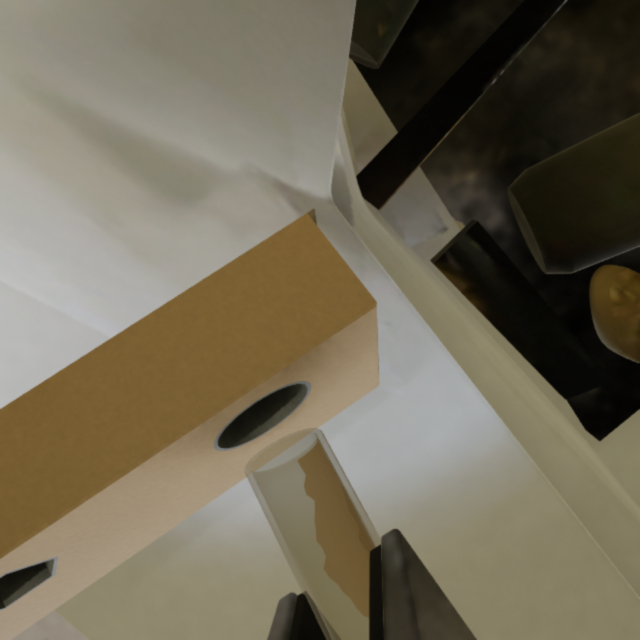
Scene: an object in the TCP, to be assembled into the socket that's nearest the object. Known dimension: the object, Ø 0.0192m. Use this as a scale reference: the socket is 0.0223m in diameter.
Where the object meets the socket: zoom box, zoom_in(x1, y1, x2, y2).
zoom_in(150, 300, 490, 640)
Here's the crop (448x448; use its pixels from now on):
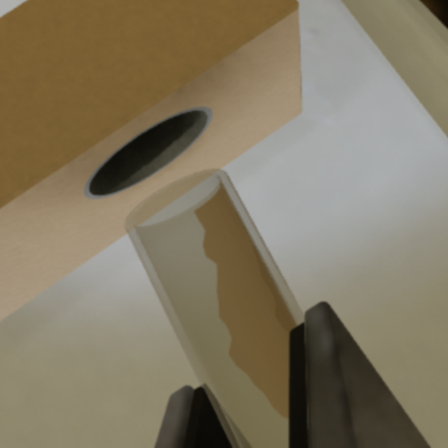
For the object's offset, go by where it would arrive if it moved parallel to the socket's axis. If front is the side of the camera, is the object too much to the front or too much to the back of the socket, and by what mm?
Too much to the back, 9.6 mm.
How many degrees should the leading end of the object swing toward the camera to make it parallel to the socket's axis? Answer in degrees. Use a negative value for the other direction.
3.9
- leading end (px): (176, 199)
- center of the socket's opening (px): (149, 153)
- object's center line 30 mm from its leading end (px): (261, 367)
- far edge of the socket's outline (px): (159, 169)
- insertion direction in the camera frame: [-0.56, -0.76, 0.34]
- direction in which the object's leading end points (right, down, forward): [-0.46, -0.78, 0.42]
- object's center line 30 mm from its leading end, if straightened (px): (279, 356)
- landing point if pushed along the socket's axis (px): (155, 168)
